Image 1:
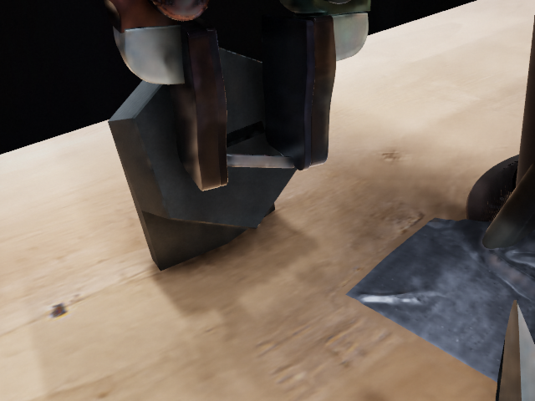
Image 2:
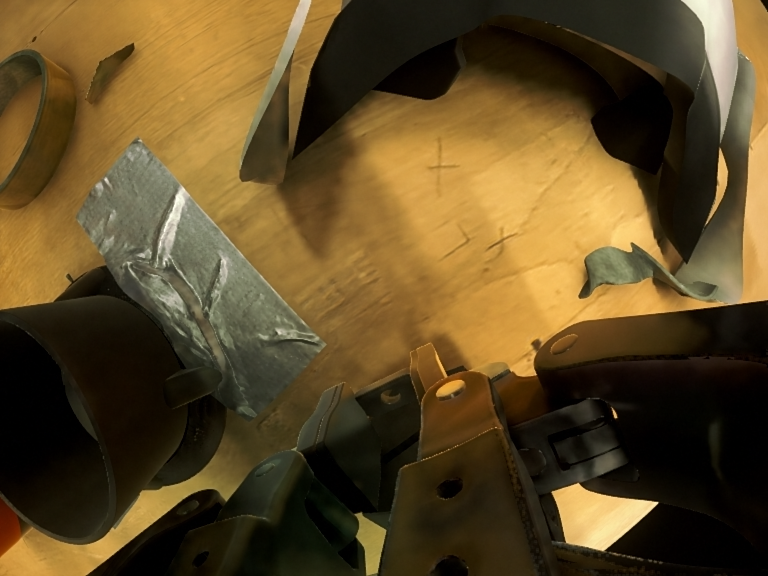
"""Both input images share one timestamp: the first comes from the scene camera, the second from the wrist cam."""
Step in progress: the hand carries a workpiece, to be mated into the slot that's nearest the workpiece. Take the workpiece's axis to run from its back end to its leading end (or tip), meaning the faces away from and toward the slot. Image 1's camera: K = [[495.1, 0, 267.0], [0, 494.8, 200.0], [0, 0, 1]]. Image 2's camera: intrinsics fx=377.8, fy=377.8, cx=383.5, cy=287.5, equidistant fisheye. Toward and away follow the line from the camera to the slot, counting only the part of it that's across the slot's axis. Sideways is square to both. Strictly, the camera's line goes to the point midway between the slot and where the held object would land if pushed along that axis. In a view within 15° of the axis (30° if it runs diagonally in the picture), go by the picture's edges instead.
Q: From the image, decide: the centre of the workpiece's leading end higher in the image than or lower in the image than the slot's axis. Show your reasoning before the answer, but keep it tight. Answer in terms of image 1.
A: Leading end at (242, 159), slot at (229, 139)
Gap along the axis ≈ 9.8 mm
Pushed straight in, it lands at (225, 158)
Its miss has a component of 19.1 px toward the bottom of the picture
Scale that way ≈ 3.59 px/mm
Offset = 19.1 / 3.59 = 5.3 mm
Answer: Lower

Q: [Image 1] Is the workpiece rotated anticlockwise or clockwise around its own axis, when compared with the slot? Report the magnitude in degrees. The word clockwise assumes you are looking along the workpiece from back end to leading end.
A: 22° clockwise

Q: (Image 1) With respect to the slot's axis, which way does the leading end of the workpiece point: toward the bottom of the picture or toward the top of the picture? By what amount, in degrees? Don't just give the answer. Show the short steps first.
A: Leading end at (242, 159)
10 mm back along its center line: (263, 161)
If it were straight, that would be at (263, 160)
The difference has a component of 1.0 px toward the bottom of the picture
At about 4.07 px/mm, that's 1.0 / 4.07 = 0.2 mm
Its back end leans asin(0.2 / 10) = 1° that way, so its leading end points toward the top of the picture
Answer: 1° up

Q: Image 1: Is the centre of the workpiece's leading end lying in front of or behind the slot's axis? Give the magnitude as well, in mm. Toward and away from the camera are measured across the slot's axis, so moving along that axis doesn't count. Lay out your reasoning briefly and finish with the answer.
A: Image 1: leading end at (242, 159), slot at (229, 139)
Image 2: leading end at (401, 403), slot at (416, 437)
Let g be the gap along the axis, d the offset away from image 1's camera, and s the offset downward in image 1
s ≈ 5.3 mm
In image 1 it looks 3.4 mm out along the axis: 0.48 g + 0.88 d - 0.03 s = 3.4
In image 2 it looks 9.8 mm out along the axis: 0.75 g + 0.37 d + 0.55 s = 9.8
Solving: g = 9.8 mm, d = -1.3 mm
Answer: 1.3 mm in front

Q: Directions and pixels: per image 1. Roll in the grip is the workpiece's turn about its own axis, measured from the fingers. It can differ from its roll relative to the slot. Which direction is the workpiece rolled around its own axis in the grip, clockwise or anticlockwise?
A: Clockwise
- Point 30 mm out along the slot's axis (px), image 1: (292, 138)
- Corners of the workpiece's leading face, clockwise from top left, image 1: (206, 152), (276, 155), (276, 166), (205, 164)
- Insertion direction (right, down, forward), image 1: [-0.55, -0.09, 0.83]
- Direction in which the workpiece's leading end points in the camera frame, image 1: [-0.56, -0.12, 0.82]
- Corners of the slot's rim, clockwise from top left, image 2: (382, 456), (446, 408), (451, 415), (385, 464)
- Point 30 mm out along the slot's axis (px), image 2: (351, 374)
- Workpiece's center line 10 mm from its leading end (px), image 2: (380, 382)
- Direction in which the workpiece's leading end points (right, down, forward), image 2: [0.59, 0.73, 0.34]
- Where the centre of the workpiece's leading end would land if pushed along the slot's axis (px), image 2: (419, 422)

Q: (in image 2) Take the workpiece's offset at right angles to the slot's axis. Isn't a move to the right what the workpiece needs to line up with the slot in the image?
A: No

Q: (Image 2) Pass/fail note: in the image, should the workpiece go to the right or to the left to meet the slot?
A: To the left
